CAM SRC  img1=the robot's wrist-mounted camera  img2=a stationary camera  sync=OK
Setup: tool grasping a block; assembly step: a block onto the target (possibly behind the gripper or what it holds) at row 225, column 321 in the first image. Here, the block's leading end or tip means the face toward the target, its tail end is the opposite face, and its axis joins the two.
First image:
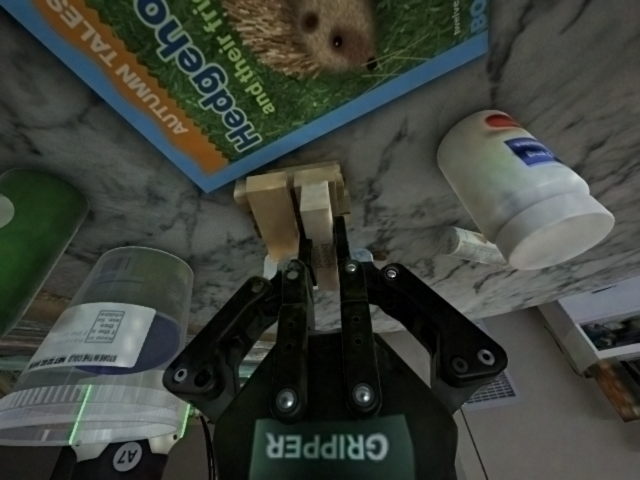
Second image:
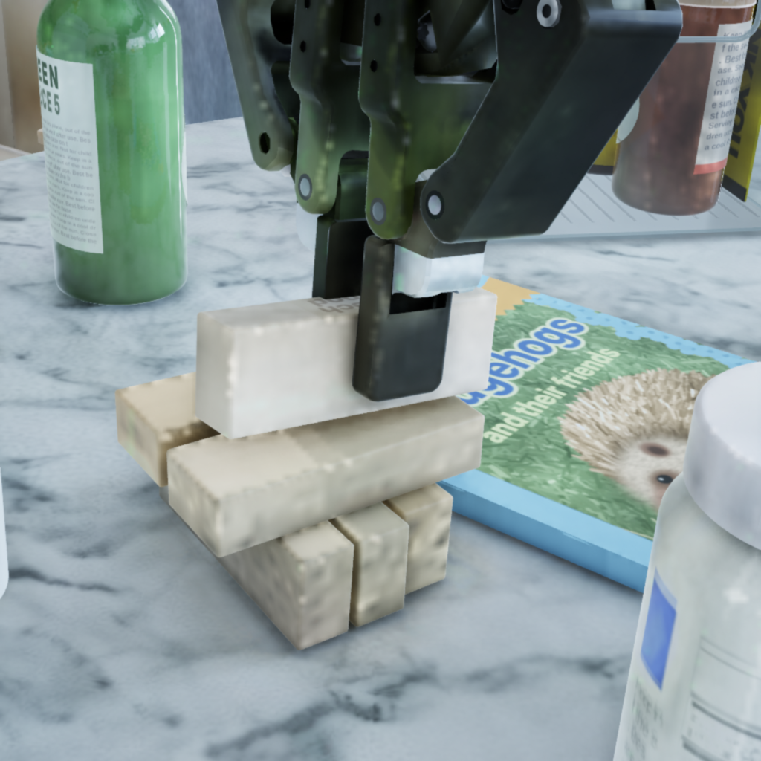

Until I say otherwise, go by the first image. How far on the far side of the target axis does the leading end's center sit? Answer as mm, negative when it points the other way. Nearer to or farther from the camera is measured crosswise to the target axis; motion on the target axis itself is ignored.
-4.5
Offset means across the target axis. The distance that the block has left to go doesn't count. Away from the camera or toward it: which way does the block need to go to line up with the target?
away
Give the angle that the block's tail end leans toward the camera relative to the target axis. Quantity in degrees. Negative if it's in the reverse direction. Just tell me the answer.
5.8
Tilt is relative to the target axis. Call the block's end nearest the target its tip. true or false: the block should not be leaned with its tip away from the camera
true
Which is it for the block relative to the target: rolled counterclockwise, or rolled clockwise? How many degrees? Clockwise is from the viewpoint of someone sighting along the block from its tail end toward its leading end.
Counterclockwise, 0.6°
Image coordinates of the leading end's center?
(322, 228)
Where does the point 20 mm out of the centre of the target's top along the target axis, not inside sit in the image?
(324, 248)
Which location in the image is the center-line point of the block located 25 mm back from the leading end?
(322, 256)
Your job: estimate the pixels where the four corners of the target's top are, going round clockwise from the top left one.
(292, 186), (335, 179), (342, 254), (311, 259)
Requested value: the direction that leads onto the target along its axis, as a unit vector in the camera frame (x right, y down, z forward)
[-0.10, -0.76, 0.64]
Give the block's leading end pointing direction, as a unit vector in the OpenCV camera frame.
[0.00, -0.71, 0.71]
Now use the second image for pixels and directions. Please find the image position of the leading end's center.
(349, 402)
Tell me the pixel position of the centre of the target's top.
(331, 431)
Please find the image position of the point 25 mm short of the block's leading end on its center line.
(356, 301)
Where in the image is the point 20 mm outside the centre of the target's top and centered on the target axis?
(334, 356)
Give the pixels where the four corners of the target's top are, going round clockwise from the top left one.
(162, 448), (426, 372), (488, 414), (216, 502)
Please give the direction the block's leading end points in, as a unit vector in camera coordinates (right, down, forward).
[-0.08, 0.94, 0.34]
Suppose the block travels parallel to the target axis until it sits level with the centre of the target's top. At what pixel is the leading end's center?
(347, 427)
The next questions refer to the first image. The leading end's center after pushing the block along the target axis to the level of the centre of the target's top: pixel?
(321, 221)
